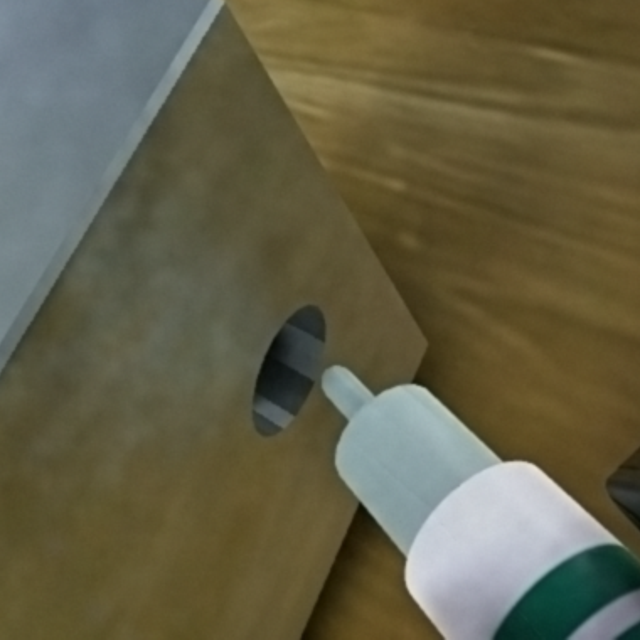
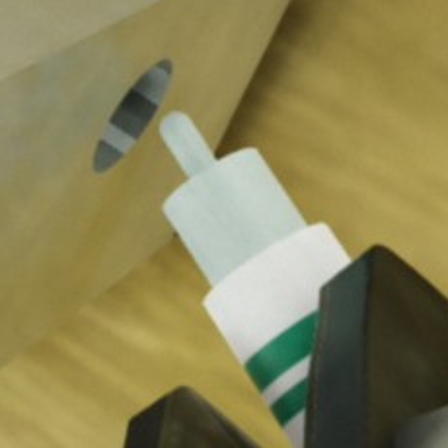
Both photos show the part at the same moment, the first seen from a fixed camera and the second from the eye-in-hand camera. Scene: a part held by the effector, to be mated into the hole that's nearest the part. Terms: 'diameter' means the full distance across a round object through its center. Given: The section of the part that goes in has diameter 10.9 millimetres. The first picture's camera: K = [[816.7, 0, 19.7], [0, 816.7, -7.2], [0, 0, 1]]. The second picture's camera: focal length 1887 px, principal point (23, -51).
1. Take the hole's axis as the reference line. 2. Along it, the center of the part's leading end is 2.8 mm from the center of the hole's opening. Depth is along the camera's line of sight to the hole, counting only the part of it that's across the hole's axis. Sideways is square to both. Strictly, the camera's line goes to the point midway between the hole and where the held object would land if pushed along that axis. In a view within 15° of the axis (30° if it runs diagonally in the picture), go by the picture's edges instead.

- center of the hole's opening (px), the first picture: (290, 370)
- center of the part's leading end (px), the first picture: (327, 372)
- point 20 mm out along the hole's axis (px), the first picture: (512, 497)
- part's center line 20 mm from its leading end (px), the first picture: (501, 560)
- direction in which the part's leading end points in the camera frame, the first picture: [-0.33, -0.30, 0.90]
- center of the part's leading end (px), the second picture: (167, 114)
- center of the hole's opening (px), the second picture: (133, 116)
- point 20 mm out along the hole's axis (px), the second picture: (299, 227)
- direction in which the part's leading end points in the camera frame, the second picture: [-0.50, -0.78, 0.36]
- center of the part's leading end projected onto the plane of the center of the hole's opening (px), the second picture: (144, 99)
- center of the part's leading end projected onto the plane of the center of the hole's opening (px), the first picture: (301, 357)
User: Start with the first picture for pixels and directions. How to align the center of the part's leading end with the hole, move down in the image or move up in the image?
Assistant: down
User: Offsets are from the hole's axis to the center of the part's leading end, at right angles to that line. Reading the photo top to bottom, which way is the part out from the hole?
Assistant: Toward the top
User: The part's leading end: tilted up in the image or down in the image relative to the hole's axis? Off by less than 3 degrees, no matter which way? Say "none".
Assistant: up
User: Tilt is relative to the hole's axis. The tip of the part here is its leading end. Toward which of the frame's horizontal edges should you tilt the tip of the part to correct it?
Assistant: Toward the bottom edge
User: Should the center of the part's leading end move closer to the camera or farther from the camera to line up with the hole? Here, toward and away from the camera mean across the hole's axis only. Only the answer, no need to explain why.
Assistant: closer
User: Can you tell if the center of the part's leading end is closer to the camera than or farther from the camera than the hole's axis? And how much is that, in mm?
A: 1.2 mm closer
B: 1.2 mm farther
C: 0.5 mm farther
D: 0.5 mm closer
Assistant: B
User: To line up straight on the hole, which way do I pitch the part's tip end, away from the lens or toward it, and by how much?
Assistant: Toward the lens, 15°
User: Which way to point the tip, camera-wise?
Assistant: Toward the camera.
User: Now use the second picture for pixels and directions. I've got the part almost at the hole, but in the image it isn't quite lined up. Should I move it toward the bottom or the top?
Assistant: bottom
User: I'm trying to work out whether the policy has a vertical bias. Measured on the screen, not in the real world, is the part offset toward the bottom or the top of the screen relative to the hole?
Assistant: Top
